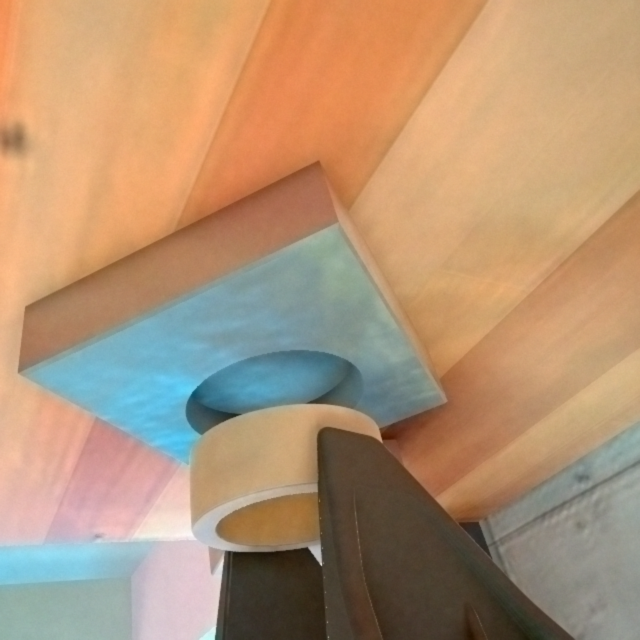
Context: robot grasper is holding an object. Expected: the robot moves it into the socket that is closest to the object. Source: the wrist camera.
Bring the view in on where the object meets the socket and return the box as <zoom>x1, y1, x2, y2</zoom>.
<zoom>160, 280, 520, 640</zoom>
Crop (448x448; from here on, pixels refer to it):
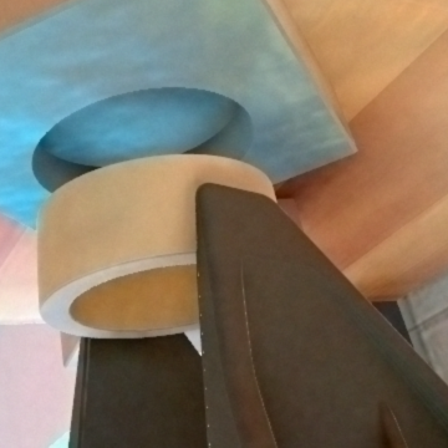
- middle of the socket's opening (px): (145, 153)
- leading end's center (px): (157, 210)
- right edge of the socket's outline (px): (254, 131)
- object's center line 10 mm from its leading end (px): (164, 268)
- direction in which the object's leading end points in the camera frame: [-0.15, -0.81, 0.57]
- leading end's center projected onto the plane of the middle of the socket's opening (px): (144, 143)
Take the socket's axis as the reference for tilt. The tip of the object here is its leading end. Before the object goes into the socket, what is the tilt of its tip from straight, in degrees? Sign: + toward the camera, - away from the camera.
+2°
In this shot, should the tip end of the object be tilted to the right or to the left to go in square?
It should be tilted to the left.
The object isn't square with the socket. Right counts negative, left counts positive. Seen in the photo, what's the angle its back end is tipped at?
3°
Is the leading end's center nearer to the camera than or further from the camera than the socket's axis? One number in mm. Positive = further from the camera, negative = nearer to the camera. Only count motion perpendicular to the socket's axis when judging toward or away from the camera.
-3.5
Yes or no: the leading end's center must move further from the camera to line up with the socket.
yes
